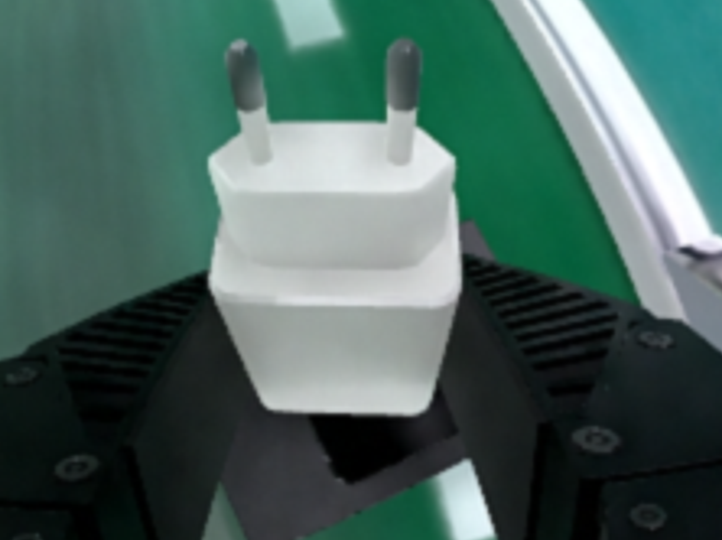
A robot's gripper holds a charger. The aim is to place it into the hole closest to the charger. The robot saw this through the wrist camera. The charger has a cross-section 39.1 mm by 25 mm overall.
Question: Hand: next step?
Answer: Tilt the charger's upper end 12° toward the bottom of the picture, pivoting on its lower end. Roll it 28° anticlockwise, as seen from its upper end. Shift the charger 12 mm to the right and 6 mm toward the bottom of the picture. Then push it straight in.
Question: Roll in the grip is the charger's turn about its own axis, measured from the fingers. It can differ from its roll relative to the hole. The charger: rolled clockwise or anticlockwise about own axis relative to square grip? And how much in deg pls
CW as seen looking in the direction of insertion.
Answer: 5° clockwise
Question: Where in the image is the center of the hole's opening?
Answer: [393, 398]
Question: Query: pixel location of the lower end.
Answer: [346, 363]
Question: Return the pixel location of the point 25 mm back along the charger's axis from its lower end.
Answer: [342, 313]
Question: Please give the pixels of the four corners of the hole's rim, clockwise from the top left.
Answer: [288, 382], [442, 309], [496, 413], [340, 491]
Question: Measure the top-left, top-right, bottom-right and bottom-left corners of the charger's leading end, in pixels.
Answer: [268, 314], [429, 317], [431, 416], [258, 411]
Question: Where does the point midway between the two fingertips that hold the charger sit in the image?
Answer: [339, 323]
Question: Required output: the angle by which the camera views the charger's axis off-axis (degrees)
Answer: 23
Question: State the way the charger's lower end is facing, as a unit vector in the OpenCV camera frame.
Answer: [0.04, 0.47, 0.88]
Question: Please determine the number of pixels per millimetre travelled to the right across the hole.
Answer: 3.9
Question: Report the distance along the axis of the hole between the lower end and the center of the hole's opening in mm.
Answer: Hard to tell when looking along the axis: probably 10 to 27 mm. A side view would settle it.
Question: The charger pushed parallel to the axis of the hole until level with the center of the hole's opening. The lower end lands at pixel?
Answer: [347, 375]
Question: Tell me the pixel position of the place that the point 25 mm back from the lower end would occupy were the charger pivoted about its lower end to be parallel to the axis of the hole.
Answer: [344, 339]
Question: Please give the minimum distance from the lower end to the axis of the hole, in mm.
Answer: 13
